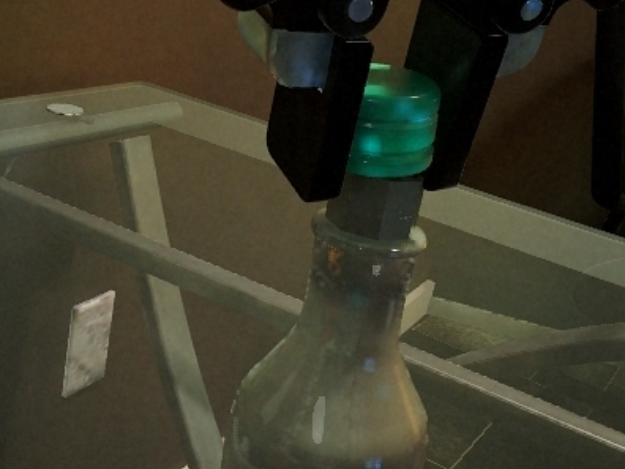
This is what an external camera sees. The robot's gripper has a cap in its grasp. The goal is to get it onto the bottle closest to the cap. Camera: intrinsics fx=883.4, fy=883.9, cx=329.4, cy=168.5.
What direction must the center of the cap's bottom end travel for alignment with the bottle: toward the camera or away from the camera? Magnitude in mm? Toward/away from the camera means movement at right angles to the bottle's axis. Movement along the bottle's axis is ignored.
Away, 6.0 mm
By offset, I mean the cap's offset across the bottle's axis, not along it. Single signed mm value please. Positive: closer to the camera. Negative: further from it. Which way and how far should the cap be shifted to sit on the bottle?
-6.0
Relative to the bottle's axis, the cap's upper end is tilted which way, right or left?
Left
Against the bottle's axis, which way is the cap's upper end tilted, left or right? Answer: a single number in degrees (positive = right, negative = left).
-3.6
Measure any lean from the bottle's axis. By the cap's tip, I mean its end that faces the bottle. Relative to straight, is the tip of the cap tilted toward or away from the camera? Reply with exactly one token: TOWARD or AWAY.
AWAY
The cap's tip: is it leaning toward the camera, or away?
away
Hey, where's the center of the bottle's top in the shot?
(382, 165)
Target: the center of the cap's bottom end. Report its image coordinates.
(370, 155)
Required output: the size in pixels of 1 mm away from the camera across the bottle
1.3
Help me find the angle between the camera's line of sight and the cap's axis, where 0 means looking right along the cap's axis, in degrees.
69.6°
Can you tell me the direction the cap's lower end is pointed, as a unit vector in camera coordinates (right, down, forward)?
[-0.11, 0.92, 0.37]
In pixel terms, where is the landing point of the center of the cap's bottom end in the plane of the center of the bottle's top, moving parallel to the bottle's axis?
(367, 170)
